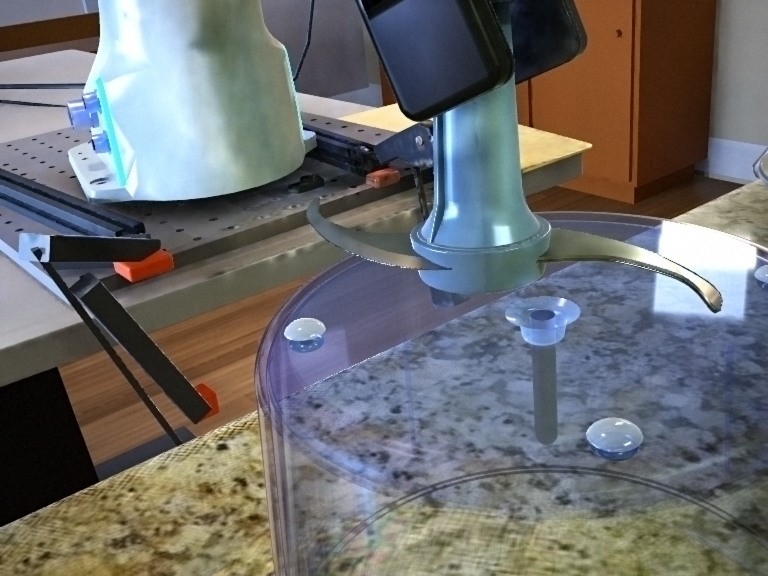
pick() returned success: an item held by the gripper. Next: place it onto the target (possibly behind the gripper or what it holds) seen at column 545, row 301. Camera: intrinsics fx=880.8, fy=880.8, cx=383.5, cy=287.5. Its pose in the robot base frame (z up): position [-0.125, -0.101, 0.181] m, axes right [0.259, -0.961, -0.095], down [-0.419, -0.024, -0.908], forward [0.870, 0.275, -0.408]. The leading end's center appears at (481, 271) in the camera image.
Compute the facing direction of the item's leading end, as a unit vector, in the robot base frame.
[-0.05, 0.00, -1.00]

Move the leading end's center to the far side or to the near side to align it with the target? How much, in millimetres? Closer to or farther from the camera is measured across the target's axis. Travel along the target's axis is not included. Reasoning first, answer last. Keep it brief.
Leading end at (481, 271), target at (545, 301)
Gap along the axis ≈ 3.0 mm
Pushed straight on, it lands at (482, 284)
Its miss has a component of 19.1 px to the far side
Scale that way ≈ 2.06 px/mm
Offset = 19.1 / 2.06 = 9.3 mm
Final answer: 9.3 mm to the near side

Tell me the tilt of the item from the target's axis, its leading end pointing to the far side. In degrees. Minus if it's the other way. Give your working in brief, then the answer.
If it were straight, the item would be seen about 66° from end-on
It's seen about 69° from end-on
Its back end leans 69 - 66 = 3° to the far side, so its leading end points to the near side
Final answer: -3

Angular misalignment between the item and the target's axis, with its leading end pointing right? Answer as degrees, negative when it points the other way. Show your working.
Leading end at (481, 271)
30 mm back along its center line: (475, 129)
If it were straight, that would be at (474, 131)
The difference has a component of 1.1 px right
At about 5.12 px/mm, that's 1.1 / 5.12 = 0.2 mm
Its back end leans asin(0.2 / 30) = 0° that way
Final answer: 0

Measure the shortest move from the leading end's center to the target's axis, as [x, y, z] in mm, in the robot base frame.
[-7.3, -13.9, 0.0]

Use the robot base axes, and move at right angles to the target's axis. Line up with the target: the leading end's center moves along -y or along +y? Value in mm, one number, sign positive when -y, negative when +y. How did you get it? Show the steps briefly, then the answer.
Move right ≈ 12.7 mm, along [0.15, -0.99, 0.00]
Move to the far side ≈ -9.3 mm, along [0.99, 0.15, 0.00]
y: 12.7 × -0.99 + -9.3 × 0.15 = -14.0 mm
Final answer: 14.0

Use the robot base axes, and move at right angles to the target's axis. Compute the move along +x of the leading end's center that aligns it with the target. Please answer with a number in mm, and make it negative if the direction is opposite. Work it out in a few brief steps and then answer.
Move right ≈ 12.7 mm, along [0.15, -0.99, 0.00]
Move to the far side ≈ -9.3 mm, along [0.99, 0.15, 0.00]
x: 12.7 × 0.15 + -9.3 × 0.99 = -7.3 mm
Final answer: -7.3

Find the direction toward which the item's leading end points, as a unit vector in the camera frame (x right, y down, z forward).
[0.08, 0.93, 0.36]

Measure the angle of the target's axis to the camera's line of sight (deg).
64
